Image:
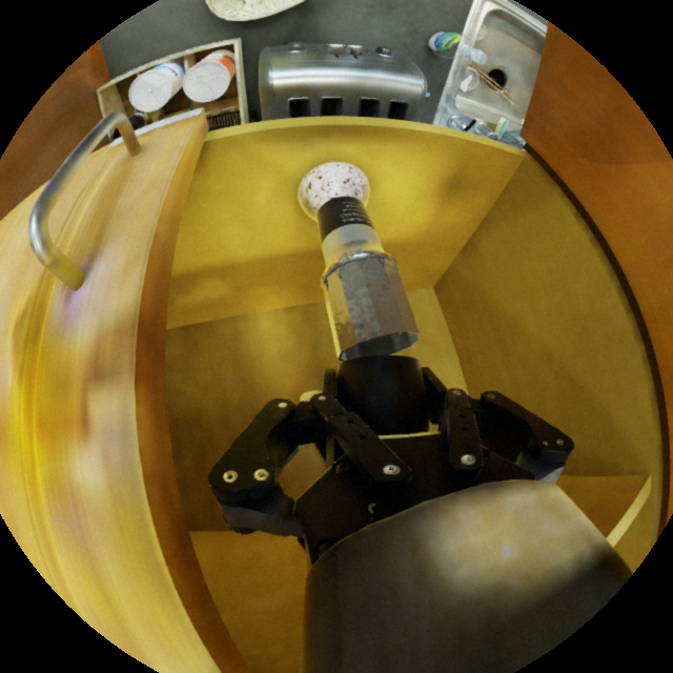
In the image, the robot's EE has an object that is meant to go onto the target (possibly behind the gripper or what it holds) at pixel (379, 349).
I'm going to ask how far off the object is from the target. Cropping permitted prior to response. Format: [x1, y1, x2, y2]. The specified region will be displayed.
[290, 320, 430, 460]
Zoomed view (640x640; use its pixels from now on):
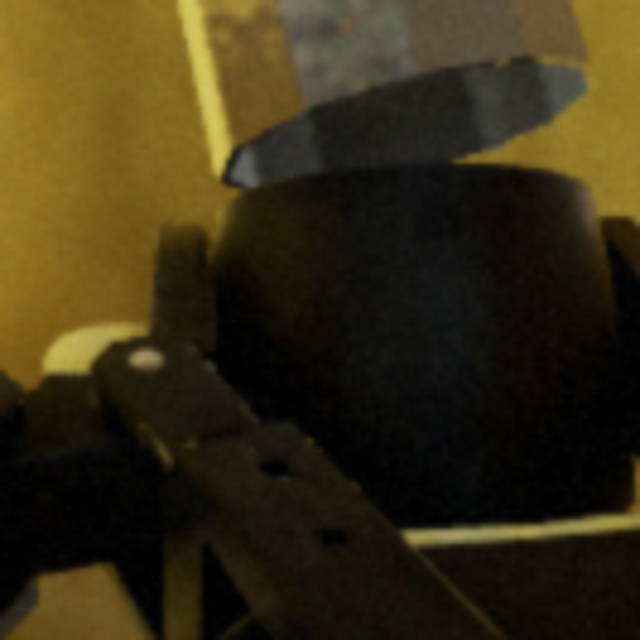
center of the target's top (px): (410, 135)
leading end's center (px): (405, 203)
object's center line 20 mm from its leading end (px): (411, 350)
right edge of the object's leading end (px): (592, 190)
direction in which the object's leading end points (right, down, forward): [-0.01, -0.95, 0.30]

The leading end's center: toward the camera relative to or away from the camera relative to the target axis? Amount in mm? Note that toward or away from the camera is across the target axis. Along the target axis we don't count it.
Unclear from this view: probably between 7.0 mm away and 18.0 mm away. A closer look or another angle would help.

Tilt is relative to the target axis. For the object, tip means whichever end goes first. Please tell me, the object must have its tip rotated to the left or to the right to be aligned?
To the left.

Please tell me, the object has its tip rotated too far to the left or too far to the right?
Too far to the right.

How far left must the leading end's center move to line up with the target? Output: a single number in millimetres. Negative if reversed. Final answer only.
-2.9
